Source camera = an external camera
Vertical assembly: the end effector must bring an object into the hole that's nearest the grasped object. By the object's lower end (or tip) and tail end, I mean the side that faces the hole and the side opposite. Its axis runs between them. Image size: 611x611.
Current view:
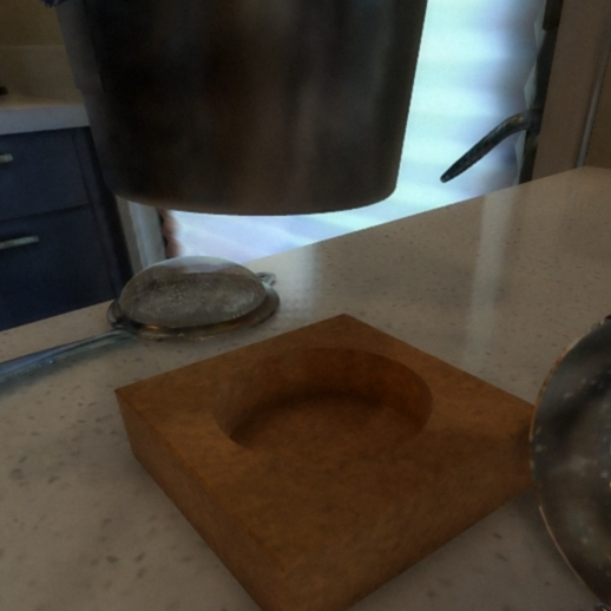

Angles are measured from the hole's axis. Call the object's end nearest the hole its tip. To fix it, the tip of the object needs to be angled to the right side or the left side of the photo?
It needs to be angled to the right side.
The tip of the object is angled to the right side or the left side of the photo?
It is angled to the left side.
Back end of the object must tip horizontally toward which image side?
Left
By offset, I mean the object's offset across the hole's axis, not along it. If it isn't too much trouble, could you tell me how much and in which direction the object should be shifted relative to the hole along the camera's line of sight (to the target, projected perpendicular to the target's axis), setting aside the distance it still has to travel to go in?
14.4 mm away from the camera
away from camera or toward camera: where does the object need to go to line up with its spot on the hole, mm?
away from camera, 14.4 mm
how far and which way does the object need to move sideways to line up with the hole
11.7 mm right
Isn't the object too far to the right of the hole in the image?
No
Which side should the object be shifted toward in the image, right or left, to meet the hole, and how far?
Right, 11.7 mm
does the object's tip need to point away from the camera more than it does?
yes
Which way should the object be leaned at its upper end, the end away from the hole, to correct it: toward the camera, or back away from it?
Toward the camera
